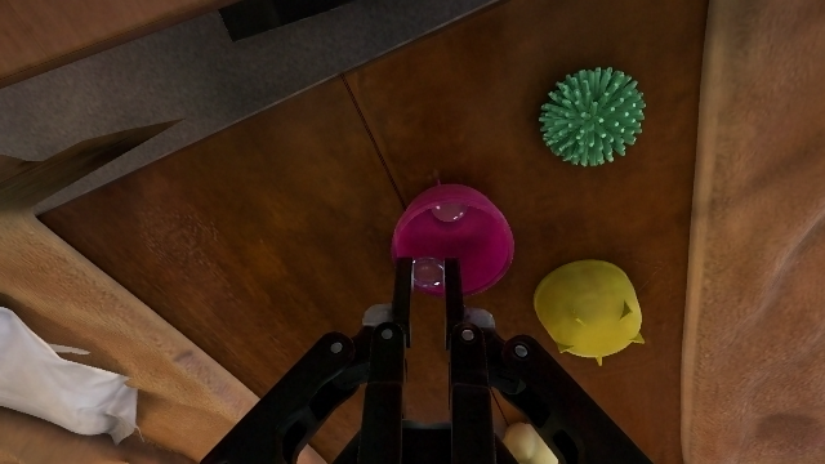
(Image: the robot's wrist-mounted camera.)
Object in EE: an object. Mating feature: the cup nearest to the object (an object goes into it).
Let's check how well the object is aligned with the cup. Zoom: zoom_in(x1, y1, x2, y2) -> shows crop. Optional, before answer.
zoom_in(290, 120, 550, 380)
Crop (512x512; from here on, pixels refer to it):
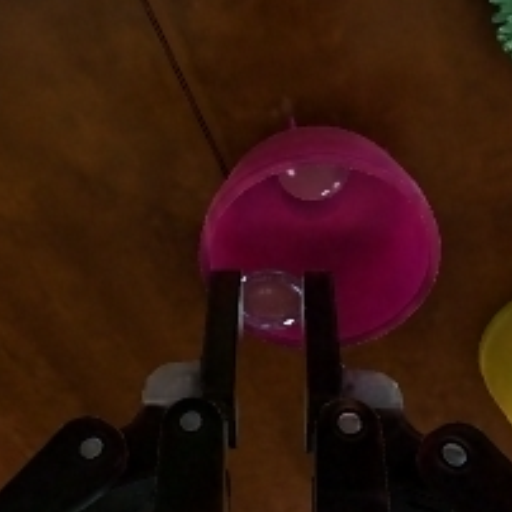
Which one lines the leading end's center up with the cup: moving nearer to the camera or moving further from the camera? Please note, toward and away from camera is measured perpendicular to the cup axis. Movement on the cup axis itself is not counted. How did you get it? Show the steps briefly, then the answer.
Leading end at x=270, y=291, cup at x=318, y=263
Gap along the axis ≈ 2.1 mm
Pushed straight in, it lands at x=270, y=286
Its miss has a component of 21.4 px further from the camera
Scale that way ≈ 3.21 px/mm
Offset = 21.4 / 3.21 = 6.7 mm
Final answer: nearer
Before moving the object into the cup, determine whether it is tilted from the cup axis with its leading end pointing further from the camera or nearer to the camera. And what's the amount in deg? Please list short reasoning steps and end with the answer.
If it were straight, the object would be seen about 39° from end-on
It's seen about 44° from end-on
Its back end leans 44 - 39 = 5° further from the camera, so its leading end points nearer to the camera
Final answer: 5° nearer
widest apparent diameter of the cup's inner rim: 222 px
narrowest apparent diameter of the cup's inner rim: 178 px
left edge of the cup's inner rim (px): x=208, y=266
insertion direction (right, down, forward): [0.04, -0.54, 0.84]
